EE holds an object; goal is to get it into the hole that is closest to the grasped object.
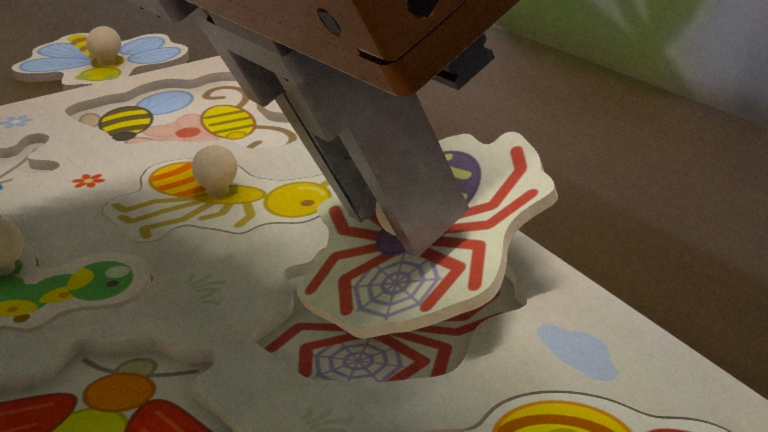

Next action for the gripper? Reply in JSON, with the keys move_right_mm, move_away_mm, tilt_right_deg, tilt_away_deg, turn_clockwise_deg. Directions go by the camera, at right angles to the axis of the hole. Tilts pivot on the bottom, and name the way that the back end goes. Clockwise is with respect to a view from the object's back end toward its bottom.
{"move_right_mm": -9.0, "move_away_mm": -5.0, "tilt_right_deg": 17, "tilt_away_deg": 12, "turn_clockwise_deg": 0}
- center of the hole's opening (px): [391, 302]
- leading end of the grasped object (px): [427, 230]
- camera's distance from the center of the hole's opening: 27.3 cm
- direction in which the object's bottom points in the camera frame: [0.34, 0.72, 0.61]
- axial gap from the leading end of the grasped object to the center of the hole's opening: 16 mm
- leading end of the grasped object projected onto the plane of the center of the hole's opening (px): [429, 290]
